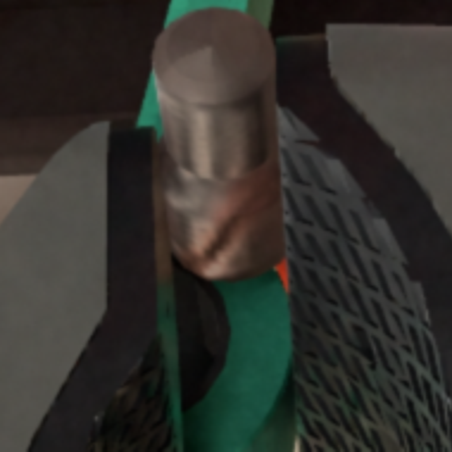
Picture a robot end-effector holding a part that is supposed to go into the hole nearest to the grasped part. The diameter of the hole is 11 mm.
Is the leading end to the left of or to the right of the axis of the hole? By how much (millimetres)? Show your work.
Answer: Leading end at (233, 231), hole at (133, 336)
Gap along the axis ≈ 0.8 mm
Pushed straight in, it lands at (233, 237)
Its miss has a component of 116.4 px right
Scale that way ≈ 15.15 px/mm
Offset = 116.4 / 15.15 = 7.7 mm
So: right, 7.7 mm
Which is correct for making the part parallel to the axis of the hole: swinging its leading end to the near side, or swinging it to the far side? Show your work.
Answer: Leading end at (233, 231)
20 mm back along its center line: (213, 48)
If it were straight, that would be at (215, 76)
The difference has a component of 28.7 px to the far side
At about 14.77 px/mm, that's 28.7 / 14.77 = 1.9 mm
Its back end leans asin(1.9 / 20) = 5° that way, so its leading end points to the near side
So: far side
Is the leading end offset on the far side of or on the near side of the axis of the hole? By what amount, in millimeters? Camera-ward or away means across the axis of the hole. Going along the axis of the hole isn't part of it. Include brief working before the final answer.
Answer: Leading end at (233, 231), hole at (133, 336)
Gap along the axis ≈ 0.8 mm
Pushed straight in, it lands at (233, 237)
Its miss has a component of 77.4 px to the far side
Scale that way ≈ 13.79 px/mm
Offset = 77.4 / 13.79 = 5.6 mm
So: far side, 5.6 mm
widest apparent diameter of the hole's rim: 173 px
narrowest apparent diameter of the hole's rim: 156 px
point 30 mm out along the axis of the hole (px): (72, 102)
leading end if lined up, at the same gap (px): (132, 331)
